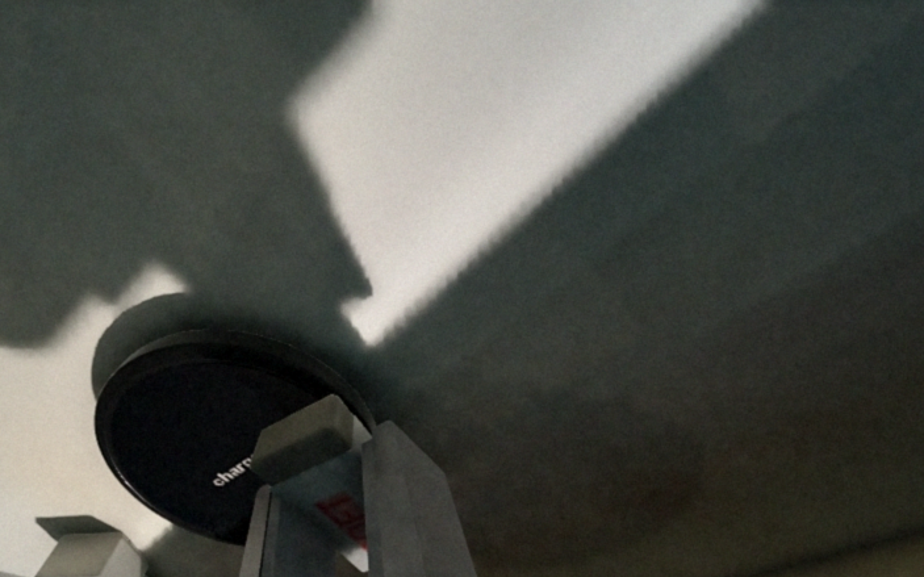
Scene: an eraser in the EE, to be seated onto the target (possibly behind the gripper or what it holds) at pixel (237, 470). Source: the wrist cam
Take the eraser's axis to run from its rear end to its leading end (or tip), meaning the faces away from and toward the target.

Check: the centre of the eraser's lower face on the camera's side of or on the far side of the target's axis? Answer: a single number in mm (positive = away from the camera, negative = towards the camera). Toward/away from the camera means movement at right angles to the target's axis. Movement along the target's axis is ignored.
-31.5
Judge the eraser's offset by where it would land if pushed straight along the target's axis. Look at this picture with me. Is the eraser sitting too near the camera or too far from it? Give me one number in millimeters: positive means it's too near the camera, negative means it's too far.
+31.5 mm
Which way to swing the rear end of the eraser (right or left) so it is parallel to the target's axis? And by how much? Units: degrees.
0°
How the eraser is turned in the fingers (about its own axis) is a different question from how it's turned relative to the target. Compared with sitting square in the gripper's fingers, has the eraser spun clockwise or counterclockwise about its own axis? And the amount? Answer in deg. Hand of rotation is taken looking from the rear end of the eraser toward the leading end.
Clockwise, 3°
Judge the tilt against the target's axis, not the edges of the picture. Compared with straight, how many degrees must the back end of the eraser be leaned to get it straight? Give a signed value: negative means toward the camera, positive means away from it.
+4°
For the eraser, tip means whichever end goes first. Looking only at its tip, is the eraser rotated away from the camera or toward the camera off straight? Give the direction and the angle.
Away from the camera, 4°
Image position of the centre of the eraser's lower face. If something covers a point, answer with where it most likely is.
[349, 471]
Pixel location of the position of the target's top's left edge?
[93, 437]
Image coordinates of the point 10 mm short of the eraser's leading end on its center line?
[347, 506]
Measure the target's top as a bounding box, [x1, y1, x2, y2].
[92, 344, 380, 549]
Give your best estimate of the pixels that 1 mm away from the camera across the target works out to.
2.1
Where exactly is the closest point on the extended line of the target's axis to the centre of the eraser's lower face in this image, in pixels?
[218, 523]
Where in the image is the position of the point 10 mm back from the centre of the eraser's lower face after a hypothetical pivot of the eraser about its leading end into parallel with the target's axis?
[346, 508]
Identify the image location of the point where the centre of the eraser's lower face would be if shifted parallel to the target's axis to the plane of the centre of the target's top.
[352, 416]
